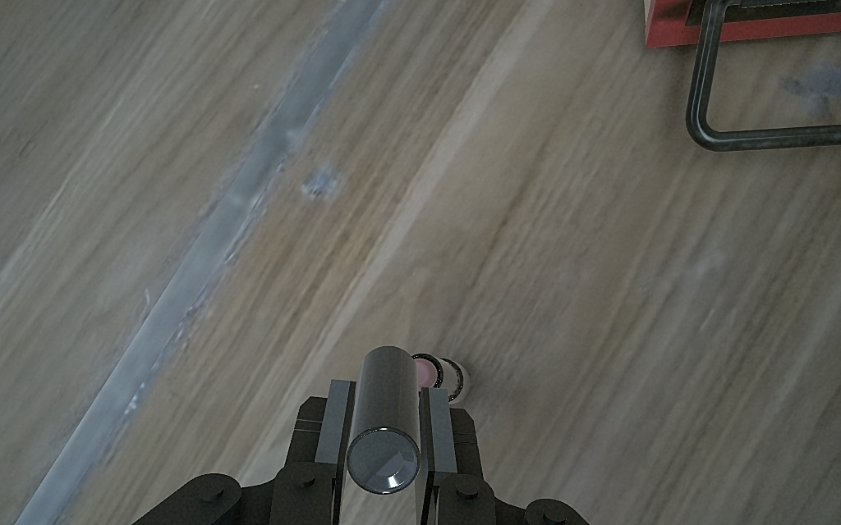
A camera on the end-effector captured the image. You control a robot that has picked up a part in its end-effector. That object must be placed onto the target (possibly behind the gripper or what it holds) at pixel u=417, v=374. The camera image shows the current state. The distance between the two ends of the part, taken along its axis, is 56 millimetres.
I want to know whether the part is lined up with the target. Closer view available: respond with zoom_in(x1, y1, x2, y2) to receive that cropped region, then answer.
zoom_in(320, 300, 440, 420)
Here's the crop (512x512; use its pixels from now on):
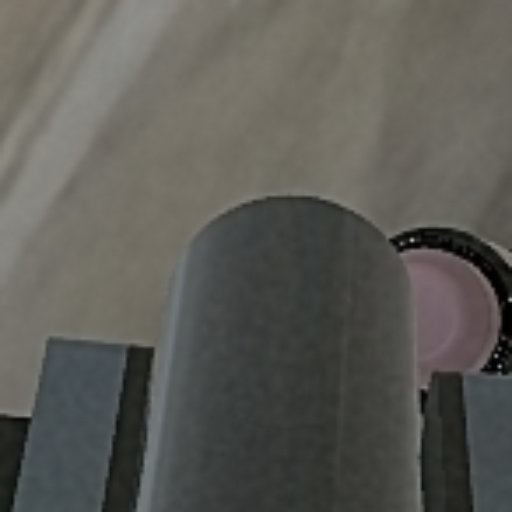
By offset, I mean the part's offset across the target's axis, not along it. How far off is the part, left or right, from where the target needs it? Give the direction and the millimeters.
4 mm left
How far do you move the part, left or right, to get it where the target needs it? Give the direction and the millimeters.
4 mm right
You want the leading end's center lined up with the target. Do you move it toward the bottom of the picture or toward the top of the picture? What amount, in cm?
0.1 cm up
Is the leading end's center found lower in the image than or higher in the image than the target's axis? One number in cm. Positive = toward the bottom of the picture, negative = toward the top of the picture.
+0.1
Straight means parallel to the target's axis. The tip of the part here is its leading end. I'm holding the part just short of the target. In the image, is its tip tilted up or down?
Up
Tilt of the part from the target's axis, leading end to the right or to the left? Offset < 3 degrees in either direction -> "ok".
left
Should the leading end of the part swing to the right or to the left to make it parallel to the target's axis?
right
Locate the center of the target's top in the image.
(415, 315)
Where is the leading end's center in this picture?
(290, 313)
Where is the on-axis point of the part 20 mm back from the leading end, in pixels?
(284, 425)
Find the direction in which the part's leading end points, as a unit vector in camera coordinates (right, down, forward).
[-0.02, -0.23, 0.97]
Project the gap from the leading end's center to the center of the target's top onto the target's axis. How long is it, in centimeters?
Unclear when looking along the axis: probably 2 to 4.7 cm. A side view would settle it.
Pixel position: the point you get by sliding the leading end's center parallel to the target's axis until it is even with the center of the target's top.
(372, 332)
